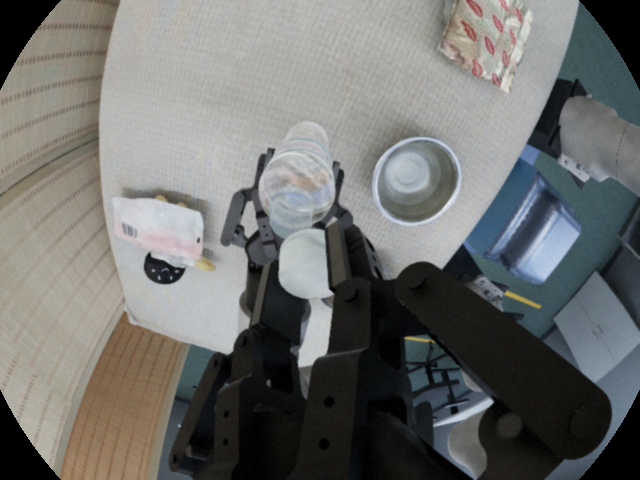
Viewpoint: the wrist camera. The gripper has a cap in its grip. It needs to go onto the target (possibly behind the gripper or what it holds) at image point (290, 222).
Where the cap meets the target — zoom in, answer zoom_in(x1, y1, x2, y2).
zoom_in(240, 160, 380, 300)
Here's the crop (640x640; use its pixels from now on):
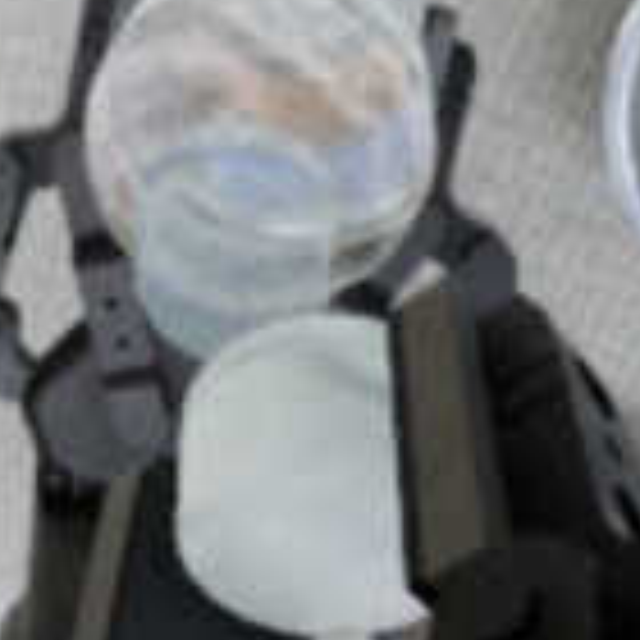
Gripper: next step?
Tilt the cap's rear end 2.7 degrees left and 4.2 degrees to the near side, pivoting on its leading end. Move the cap 12.9 mm left and 3.3 mm to the far side. Then slide it straight on.
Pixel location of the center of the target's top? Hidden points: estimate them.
(231, 286)
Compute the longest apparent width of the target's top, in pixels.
195
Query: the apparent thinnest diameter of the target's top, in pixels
164
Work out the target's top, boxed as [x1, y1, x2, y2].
[135, 200, 329, 366]
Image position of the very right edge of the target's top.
(329, 296)
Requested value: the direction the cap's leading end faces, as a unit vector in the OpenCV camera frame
[-0.05, -0.65, 0.76]
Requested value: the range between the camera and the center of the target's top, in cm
14.3 cm
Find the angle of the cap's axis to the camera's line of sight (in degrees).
43.9
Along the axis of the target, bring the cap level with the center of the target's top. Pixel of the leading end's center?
(334, 274)
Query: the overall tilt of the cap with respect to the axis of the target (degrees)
5.1
